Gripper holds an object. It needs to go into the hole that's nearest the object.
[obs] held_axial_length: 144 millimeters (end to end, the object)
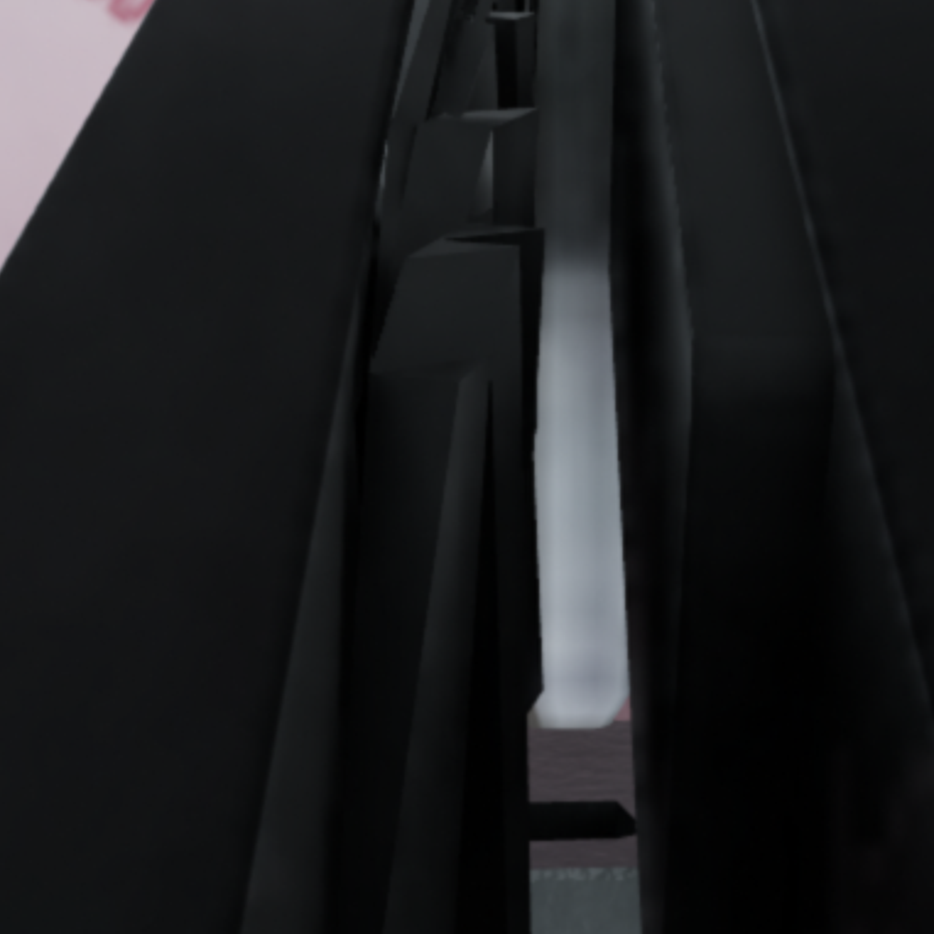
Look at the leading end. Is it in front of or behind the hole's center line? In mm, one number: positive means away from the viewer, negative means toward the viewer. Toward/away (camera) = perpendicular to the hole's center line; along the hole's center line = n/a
0.2
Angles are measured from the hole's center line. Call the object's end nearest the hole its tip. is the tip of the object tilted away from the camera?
yes
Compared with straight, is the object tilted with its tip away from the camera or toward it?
It's tilted with its tip away from the camera.
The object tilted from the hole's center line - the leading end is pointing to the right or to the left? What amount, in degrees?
1° left
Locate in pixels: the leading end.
(564, 709)
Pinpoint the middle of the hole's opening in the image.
(553, 820)
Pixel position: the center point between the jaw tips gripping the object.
(569, 25)
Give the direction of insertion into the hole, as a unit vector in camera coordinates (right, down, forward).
[0.01, 1.00, 0.05]
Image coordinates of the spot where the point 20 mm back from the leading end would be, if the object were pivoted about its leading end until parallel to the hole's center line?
(560, 362)
